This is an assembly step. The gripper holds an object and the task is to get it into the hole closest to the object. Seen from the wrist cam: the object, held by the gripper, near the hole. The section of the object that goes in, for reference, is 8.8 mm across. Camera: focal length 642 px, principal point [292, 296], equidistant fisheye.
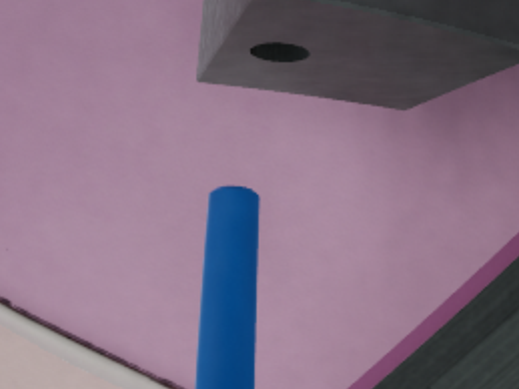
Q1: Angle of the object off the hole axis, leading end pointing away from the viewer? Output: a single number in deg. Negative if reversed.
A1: 8.8

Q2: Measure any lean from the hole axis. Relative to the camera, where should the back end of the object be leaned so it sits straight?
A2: Away from the camera

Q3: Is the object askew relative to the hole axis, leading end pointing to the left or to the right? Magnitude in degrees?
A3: 0.3 deg left

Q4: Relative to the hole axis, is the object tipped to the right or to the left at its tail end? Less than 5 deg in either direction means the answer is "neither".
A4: neither

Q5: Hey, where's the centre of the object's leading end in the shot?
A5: [234, 191]

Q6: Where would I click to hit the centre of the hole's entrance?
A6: [279, 52]

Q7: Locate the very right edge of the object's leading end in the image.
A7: [260, 192]

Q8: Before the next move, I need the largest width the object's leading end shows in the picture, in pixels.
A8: 51

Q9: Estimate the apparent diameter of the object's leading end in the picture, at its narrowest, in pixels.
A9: 13

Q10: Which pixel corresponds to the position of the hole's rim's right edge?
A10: [309, 55]

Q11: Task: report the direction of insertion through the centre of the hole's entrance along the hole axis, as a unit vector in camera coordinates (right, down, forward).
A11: [0.05, -1.00, -0.05]

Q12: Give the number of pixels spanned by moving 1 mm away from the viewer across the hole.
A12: 2.0

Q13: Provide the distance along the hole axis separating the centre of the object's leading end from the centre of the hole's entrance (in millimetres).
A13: 23.2

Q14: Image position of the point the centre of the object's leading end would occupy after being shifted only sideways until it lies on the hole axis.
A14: [271, 194]

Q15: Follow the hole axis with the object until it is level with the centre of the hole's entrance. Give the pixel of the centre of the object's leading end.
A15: [244, 46]

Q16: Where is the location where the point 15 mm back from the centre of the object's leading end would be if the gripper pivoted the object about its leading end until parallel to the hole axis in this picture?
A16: [229, 289]
